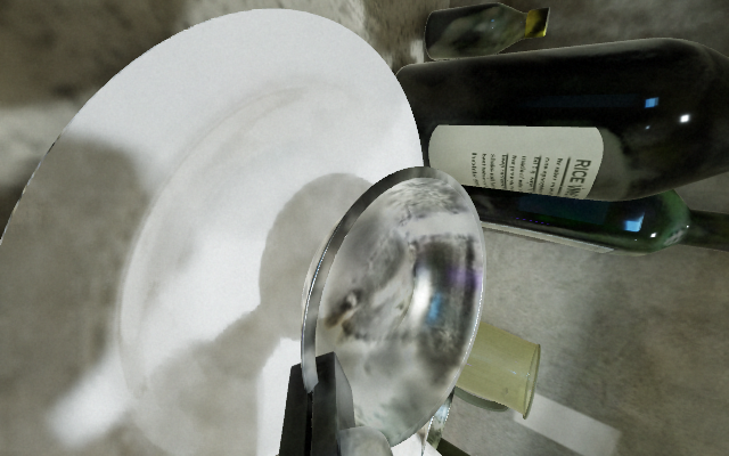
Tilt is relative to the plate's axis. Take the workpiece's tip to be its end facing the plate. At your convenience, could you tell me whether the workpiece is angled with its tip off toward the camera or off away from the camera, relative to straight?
Away
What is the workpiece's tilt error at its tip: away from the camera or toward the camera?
The tip is off by 18° away from the camera.
